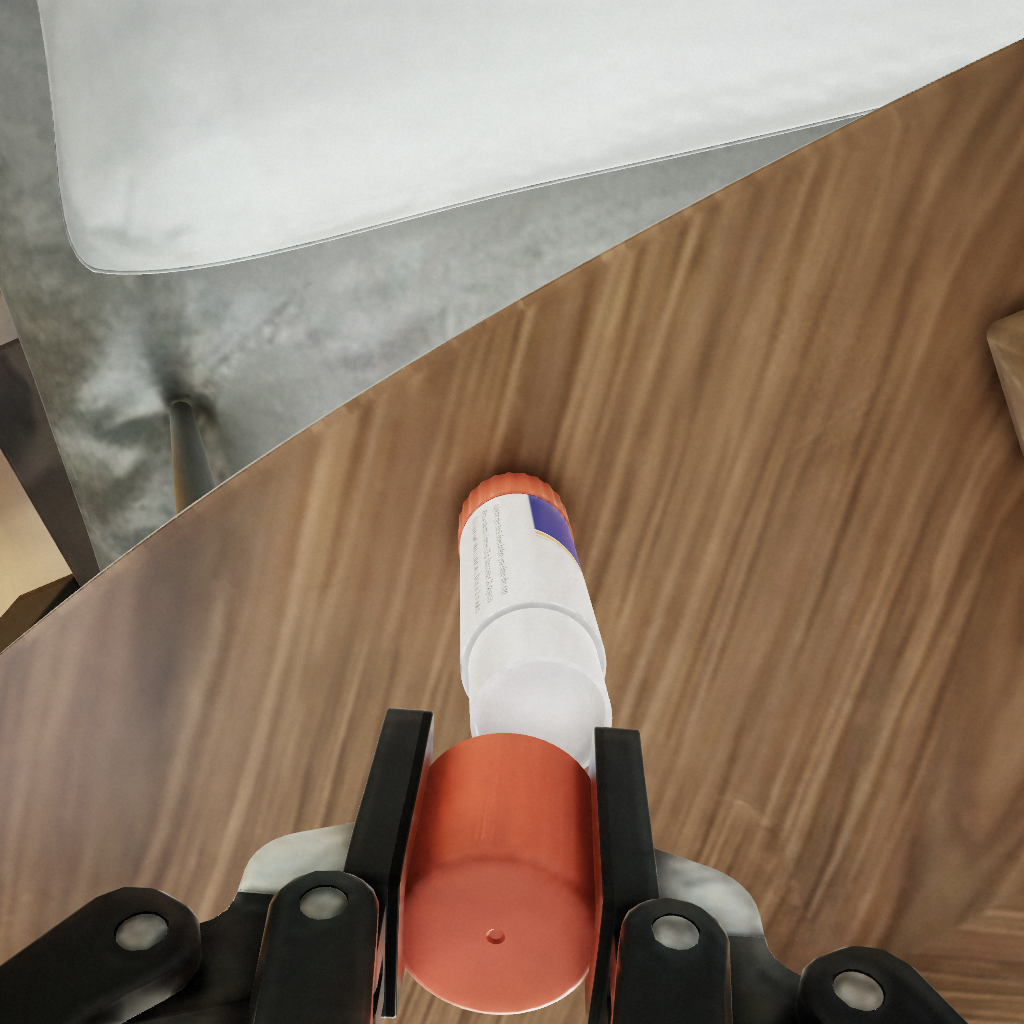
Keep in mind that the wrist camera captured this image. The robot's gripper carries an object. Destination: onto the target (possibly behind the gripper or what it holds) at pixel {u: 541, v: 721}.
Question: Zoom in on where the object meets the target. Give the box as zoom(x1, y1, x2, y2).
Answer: zoom(300, 544, 780, 1024)
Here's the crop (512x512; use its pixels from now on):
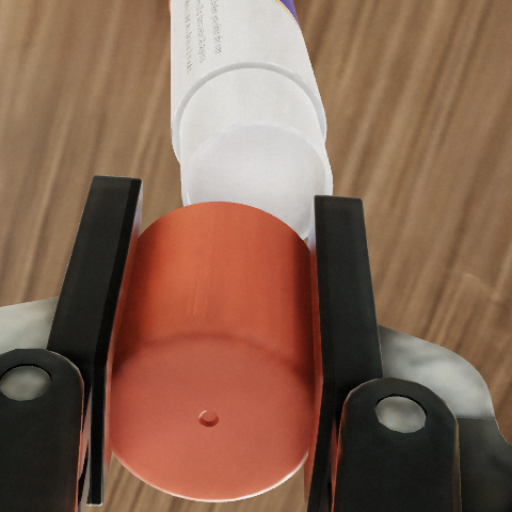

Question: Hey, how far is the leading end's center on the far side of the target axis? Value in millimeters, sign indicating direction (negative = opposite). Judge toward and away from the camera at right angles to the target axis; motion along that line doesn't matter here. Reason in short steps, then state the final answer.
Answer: Leading end at (221, 283), target at (257, 189)
Gap along the axis ≈ 19.0 mm
Pushed straight on, it lands at (215, 212)
Its miss has a component of 18.4 px further from the camera
Scale that way ≈ 5.83 px/mm
Offset = 18.4 / 5.83 = 3.2 mm
=> 3.2

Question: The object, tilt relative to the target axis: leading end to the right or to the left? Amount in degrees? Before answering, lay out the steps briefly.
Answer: Leading end at (221, 283)
20 mm back along its center line: (211, 384)
If it were straight, that would be at (229, 377)
The difference has a component of 18.3 px to the left
At about 8.25 px/mm, that's 18.3 / 8.25 = 2.2 mm
Its rear end leans asin(2.2 / 20) = 6° that way, so its leading end points to the right
=> Right, 6 degrees

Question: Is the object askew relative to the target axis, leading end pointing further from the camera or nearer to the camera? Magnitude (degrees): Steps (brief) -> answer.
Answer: Leading end at (221, 283)
20 mm back along its center line: (211, 384)
If it were straight, that would be at (229, 377)
The difference has a component of 5.7 px further from the camera
At about 6.9 px/mm, that's 5.7 / 6.9 = 0.8 mm
Its rear end leans asin(0.8 / 20) = 2° that way, so its leading end points nearer to the camera
=> Nearer, 2 degrees

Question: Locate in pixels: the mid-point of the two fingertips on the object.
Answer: (223, 245)

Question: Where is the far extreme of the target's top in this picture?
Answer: (264, 255)

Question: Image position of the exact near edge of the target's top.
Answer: (249, 120)

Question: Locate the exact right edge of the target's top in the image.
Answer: (333, 180)

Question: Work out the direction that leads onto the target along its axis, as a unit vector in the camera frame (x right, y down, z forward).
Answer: [-0.05, -0.32, 0.95]

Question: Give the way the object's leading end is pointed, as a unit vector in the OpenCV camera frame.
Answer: [0.06, -0.37, 0.93]

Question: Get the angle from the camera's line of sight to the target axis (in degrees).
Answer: 29 degrees

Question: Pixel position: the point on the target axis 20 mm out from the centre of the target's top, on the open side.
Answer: (268, 262)
